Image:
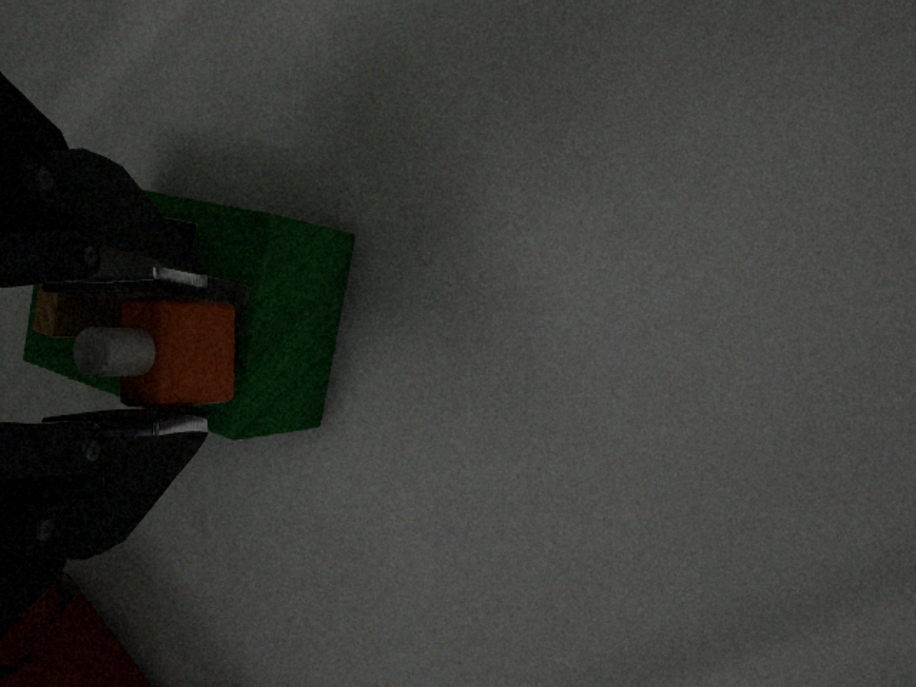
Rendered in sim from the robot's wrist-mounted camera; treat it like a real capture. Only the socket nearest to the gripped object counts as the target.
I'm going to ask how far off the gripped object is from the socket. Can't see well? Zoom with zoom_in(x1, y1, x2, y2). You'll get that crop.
zoom_in(50, 180, 340, 470)
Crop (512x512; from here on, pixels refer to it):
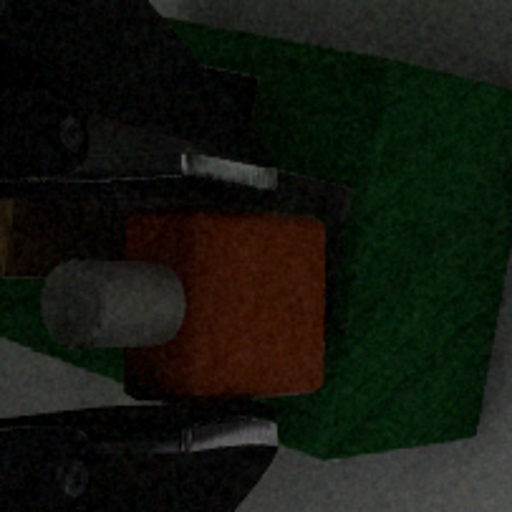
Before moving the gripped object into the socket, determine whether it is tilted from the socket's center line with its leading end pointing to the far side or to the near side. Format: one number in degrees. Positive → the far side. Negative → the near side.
+5
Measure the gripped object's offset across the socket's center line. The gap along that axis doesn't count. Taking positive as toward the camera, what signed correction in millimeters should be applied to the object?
-3.3 mm
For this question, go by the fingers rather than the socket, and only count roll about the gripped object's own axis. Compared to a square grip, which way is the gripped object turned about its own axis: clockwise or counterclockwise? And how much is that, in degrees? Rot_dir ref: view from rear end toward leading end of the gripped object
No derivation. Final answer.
clockwise, 1 degree
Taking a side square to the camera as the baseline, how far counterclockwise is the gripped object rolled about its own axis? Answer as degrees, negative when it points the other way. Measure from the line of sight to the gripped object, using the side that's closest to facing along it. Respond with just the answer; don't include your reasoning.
-1
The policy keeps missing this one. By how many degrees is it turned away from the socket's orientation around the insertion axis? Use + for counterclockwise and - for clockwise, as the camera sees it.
12°
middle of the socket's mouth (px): (291, 267)
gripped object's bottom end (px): (293, 303)
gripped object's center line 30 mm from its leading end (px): (115, 304)
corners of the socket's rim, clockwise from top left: (265, 165), (350, 186), (318, 373), (235, 345)
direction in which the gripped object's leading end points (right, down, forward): [0.38, 0.01, 0.93]
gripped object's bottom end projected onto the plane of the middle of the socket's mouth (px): (308, 303)
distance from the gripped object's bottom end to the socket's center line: 6.0 mm
